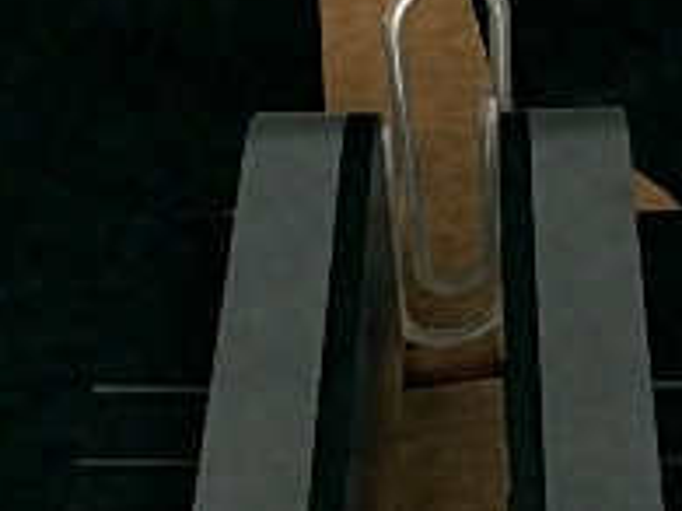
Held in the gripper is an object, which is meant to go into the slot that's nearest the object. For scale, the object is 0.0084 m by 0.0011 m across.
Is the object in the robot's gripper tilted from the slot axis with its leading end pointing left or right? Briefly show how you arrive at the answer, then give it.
Leading end at [455, 342]
20 mm back along its center line: [442, 109]
If it were straight, that would be at [452, 166]
The difference has a component of 9.7 px left
At about 18.46 px/mm, that's 9.7 / 18.46 = 0.5 mm
Its rear end leans asin(0.5 / 20) = 1° that way, so its leading end points right
So: right
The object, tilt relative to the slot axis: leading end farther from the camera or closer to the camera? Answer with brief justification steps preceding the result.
Leading end at [455, 342]
20 mm back along its center line: [442, 109]
If it were straight, that would be at [452, 166]
The difference has a component of 62.1 px farther from the camera
At about 14.99 px/mm, that's 62.1 / 14.99 = 4.1 mm
Its rear end leans asin(4.1 / 20) = 12° that way, so its leading end points closer to the camera
So: closer
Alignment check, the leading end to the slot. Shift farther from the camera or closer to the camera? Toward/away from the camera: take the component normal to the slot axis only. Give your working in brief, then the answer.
Leading end at [455, 342], slot at [455, 363]
Gap along the axis ≈ 8.5 mm
Pushed straight in, it lands at [456, 398]
Its miss has a component of 34.4 px closer to the camera
Scale that way ≈ 12.43 px/mm
Offset = 34.4 / 12.43 = 2.8 mm
So: farther
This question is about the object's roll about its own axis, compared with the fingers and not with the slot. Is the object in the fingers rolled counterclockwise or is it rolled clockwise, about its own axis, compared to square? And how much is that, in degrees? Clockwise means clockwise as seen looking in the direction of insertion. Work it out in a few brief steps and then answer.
Across its leading end, its midline runs from [409, 353] to [502, 331]
Square in the fingers, that would run from [407, 342] to [504, 341]
So it's rolled about 16° counterclockwise
So: counterclockwise, 16 degrees
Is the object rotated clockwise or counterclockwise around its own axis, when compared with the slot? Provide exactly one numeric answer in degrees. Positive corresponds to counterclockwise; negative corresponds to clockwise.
7
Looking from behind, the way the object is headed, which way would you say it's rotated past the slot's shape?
Counterclockwise.
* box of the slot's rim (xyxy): [382, 337, 527, 390]
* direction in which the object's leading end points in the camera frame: [0.03, 0.64, 0.76]
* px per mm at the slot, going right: 13.8
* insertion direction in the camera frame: [0.00, 0.47, 0.88]
